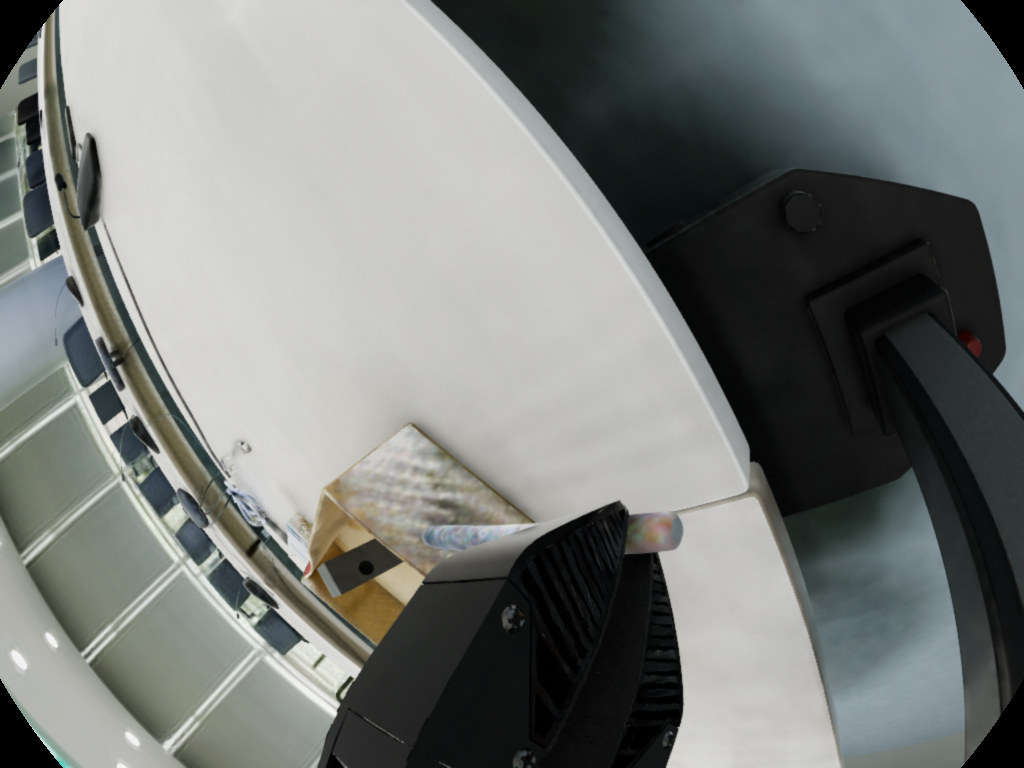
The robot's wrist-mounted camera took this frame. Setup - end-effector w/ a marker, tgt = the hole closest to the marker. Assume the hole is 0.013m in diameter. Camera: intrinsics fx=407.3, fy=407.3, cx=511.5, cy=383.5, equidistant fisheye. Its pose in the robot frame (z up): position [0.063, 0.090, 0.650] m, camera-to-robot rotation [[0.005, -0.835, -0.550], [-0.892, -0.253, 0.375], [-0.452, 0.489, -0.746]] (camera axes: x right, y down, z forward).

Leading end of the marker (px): (430, 536)
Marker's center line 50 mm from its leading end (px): (478, 538)
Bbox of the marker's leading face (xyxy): [421, 526, 439, 546]
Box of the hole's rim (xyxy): [358, 560, 373, 575]
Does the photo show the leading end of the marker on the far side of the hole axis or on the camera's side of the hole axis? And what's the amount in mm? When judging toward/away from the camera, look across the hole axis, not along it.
Camera's side, 2 mm
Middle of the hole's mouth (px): (366, 567)
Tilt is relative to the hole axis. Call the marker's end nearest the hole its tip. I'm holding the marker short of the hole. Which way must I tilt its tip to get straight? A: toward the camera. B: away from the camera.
A
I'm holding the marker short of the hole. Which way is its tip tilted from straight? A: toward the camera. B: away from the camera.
B
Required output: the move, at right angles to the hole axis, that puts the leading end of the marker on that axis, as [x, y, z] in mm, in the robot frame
[0.2, 0.2, -2.4]
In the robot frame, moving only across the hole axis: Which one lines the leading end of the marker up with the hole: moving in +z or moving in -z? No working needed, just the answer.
-z
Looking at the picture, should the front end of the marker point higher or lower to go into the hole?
lower
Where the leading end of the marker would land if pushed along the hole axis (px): (364, 570)
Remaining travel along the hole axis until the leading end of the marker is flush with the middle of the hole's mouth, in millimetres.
Unclear at this size: roughly 130 to 166 mm. A closer look would settle it.
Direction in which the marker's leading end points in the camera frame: [-0.57, 0.30, 0.76]
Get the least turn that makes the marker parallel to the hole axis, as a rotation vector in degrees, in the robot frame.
[6, 7, 9]
